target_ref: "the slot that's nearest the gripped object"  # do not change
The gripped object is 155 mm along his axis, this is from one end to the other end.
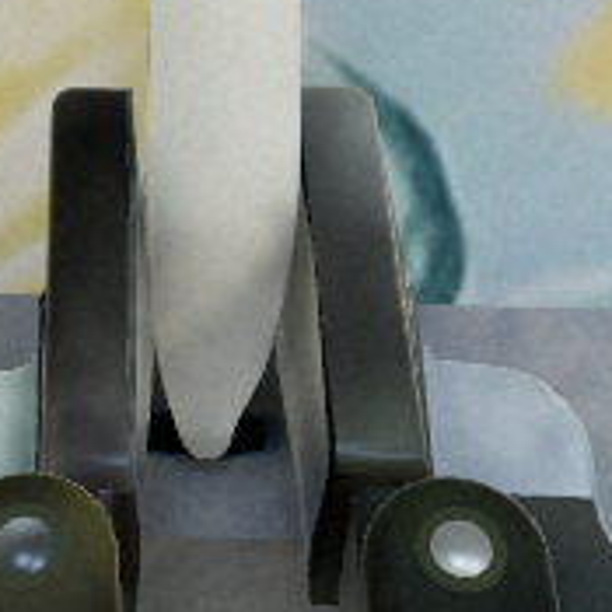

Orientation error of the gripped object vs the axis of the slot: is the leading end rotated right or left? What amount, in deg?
left, 1 degree
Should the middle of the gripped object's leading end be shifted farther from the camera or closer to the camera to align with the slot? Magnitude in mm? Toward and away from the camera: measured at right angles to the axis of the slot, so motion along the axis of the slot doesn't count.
farther, 3 mm
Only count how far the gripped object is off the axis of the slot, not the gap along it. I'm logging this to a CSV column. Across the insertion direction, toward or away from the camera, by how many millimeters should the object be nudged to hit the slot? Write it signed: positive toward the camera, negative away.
-3
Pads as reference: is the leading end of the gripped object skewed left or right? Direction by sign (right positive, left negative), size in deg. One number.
-1
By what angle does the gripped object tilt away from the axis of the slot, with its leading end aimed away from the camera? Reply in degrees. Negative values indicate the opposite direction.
-5
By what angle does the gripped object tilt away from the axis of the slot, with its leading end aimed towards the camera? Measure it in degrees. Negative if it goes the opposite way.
5
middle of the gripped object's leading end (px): (205, 447)
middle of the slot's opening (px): (201, 436)
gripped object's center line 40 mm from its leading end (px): (227, 79)
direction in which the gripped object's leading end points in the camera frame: [-0.01, 0.85, 0.53]
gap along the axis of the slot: 2 mm
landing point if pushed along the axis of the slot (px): (204, 460)
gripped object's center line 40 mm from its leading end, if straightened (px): (219, 110)
